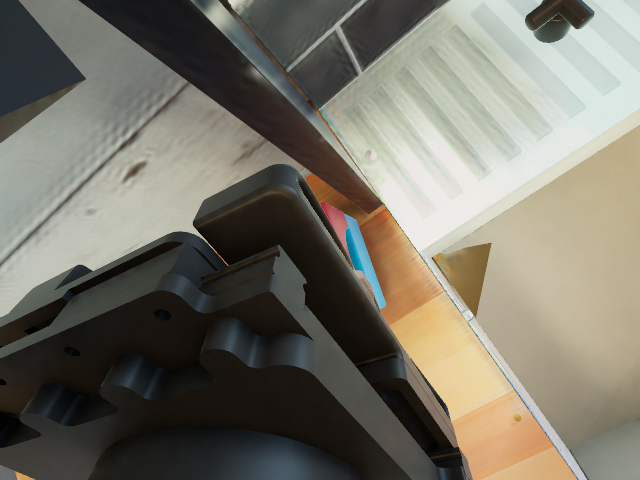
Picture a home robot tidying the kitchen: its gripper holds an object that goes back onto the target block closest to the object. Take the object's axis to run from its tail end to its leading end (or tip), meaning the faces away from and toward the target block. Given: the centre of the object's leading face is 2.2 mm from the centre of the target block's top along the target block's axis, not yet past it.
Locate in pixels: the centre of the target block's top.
x=334, y=268
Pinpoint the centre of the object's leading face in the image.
x=336, y=273
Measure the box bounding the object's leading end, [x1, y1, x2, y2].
[296, 211, 382, 335]
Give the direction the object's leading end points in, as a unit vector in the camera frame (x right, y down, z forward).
[0.38, 0.10, 0.92]
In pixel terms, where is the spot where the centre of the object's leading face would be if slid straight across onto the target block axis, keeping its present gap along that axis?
x=333, y=268
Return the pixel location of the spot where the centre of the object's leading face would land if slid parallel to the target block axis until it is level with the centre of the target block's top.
x=338, y=273
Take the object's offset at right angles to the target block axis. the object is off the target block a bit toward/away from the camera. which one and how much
toward, 2 mm
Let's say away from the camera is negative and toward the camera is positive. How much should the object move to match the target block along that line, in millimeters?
-2 mm
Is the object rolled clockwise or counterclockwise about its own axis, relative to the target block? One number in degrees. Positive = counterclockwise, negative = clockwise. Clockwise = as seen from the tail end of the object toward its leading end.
1
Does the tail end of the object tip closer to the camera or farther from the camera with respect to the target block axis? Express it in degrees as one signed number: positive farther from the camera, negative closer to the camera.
1
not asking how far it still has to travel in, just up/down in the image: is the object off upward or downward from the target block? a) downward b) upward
a
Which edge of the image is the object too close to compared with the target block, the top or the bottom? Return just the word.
bottom
